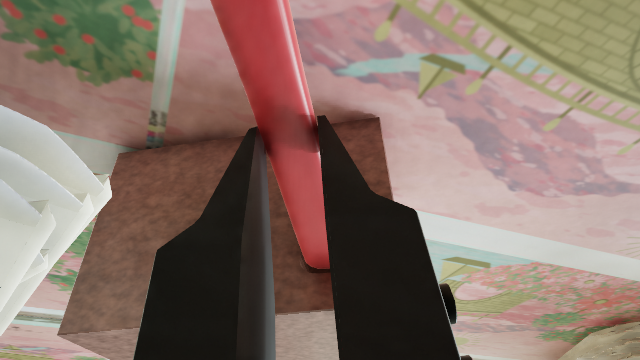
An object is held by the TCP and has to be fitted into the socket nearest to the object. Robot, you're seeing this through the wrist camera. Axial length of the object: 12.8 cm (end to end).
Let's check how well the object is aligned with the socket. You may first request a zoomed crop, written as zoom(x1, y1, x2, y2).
zoom(260, 180, 420, 340)
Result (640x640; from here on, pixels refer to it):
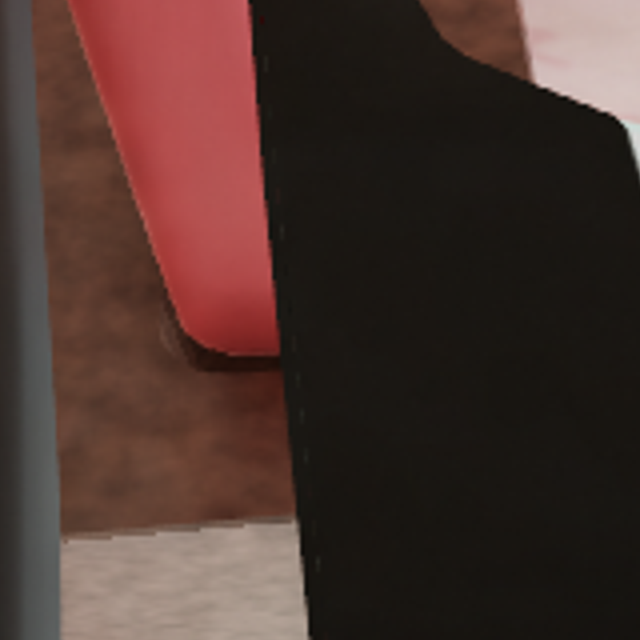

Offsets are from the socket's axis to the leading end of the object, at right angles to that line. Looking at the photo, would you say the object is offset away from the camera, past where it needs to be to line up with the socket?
No

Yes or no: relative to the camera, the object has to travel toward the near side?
No

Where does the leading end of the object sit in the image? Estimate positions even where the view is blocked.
(279, 341)

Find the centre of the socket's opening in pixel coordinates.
(275, 307)

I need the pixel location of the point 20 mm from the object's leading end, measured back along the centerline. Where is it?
(243, 220)

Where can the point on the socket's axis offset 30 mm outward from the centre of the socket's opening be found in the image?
(212, 114)

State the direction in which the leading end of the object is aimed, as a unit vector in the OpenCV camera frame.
[0.15, 0.60, 0.79]

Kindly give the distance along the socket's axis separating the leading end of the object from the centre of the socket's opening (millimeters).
1.5

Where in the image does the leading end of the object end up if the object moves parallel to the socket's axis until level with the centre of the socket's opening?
(282, 349)

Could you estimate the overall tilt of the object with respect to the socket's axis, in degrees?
1
